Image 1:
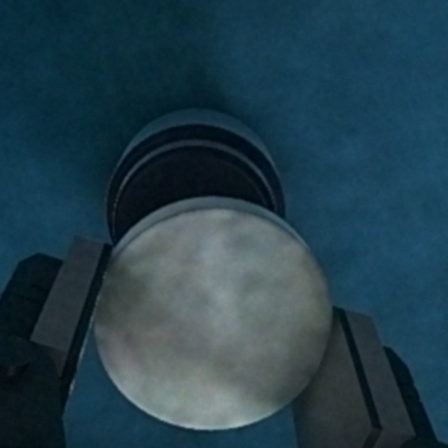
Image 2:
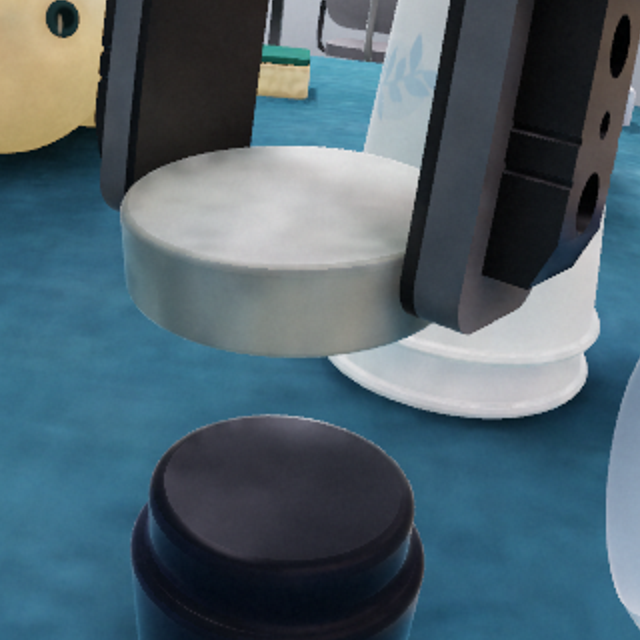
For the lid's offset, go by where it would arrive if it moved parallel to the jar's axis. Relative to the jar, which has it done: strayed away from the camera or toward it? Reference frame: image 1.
away

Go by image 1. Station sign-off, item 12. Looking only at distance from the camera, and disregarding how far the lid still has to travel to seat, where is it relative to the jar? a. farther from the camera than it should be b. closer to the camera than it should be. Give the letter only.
a

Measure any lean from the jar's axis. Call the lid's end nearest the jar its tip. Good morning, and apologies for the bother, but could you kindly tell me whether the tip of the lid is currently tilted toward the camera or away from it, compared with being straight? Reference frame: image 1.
Away

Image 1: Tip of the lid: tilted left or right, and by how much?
Left by 2°

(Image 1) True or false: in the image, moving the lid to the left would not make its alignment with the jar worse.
True

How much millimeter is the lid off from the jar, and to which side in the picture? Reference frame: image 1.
3.3 mm to the right
